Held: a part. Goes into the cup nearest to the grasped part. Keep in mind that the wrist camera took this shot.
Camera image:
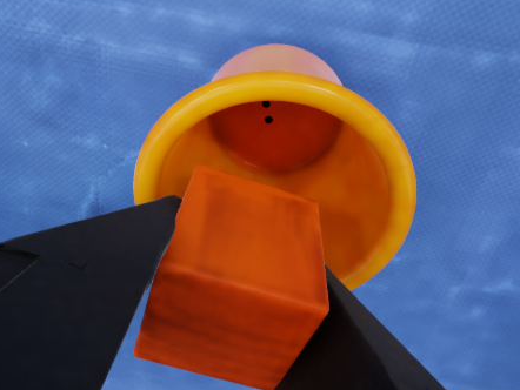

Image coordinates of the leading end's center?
(241,224)

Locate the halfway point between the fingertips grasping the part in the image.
(230,270)

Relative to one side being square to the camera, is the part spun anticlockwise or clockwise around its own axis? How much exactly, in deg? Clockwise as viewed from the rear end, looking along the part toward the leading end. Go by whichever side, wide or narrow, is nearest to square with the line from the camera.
10° clockwise

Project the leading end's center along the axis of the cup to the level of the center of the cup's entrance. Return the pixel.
(241,220)

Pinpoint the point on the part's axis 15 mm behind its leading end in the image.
(231,282)

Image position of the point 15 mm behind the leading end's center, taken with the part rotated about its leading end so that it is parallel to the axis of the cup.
(231,279)

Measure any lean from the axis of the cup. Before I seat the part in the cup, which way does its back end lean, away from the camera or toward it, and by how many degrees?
Away from the camera, by 4 degrees.

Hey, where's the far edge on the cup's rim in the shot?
(261,296)

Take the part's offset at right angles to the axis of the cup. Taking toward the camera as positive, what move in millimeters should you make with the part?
3.3 mm

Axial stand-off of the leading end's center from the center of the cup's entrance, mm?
1.2 mm

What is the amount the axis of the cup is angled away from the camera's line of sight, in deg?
37

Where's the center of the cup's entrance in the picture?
(273,212)

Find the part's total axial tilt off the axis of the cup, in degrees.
4
